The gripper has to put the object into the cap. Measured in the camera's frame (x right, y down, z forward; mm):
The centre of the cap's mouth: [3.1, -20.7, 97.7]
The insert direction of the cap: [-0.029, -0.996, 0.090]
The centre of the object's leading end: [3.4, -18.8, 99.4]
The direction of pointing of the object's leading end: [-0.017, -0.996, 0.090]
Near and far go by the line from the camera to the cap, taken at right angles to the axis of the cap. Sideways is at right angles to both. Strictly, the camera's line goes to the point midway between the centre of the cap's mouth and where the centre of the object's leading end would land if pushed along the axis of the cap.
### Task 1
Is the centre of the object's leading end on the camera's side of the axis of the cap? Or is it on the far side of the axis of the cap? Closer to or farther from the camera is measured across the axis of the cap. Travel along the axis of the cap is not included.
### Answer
far side
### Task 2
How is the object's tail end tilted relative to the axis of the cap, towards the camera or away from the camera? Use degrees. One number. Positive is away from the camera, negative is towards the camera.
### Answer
0
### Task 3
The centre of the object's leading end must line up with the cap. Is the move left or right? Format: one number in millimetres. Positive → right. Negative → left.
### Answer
-0.2
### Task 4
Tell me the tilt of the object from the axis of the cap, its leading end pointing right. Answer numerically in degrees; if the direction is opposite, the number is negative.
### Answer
1
